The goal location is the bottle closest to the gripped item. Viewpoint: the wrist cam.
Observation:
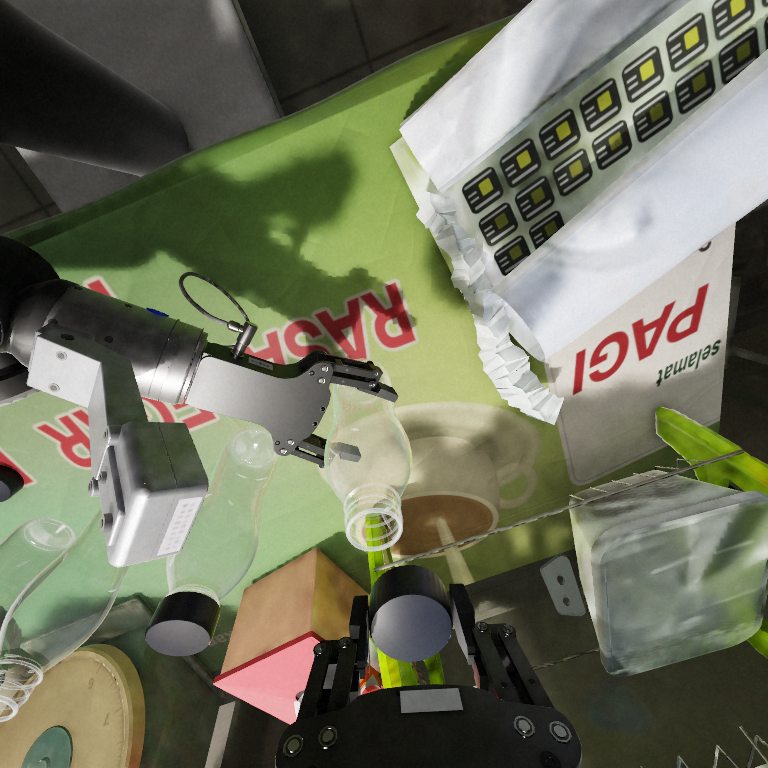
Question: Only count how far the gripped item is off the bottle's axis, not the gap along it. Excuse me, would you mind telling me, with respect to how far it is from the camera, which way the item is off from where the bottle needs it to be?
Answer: Too far from the camera
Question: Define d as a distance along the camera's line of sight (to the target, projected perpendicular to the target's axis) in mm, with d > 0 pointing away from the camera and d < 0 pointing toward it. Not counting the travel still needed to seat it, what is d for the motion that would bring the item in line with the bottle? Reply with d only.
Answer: -16.5
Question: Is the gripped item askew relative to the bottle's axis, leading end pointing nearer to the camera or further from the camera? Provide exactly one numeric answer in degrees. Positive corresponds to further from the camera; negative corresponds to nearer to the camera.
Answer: +13
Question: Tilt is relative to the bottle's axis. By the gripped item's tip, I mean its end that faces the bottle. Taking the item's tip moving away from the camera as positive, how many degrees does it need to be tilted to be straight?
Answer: -13°
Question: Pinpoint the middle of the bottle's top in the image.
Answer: (374, 531)
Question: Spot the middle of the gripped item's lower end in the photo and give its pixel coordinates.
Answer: (408, 598)
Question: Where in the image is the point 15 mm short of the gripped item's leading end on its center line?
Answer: (410, 623)
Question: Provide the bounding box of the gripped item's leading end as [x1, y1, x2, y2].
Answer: [369, 564, 446, 630]
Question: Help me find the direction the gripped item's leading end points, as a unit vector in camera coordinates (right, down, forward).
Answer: [-0.02, -0.20, 0.98]
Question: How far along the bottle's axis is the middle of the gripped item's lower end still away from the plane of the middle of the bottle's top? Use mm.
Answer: 30.9 mm
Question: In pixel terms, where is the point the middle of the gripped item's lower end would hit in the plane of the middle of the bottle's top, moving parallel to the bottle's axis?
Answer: (399, 548)
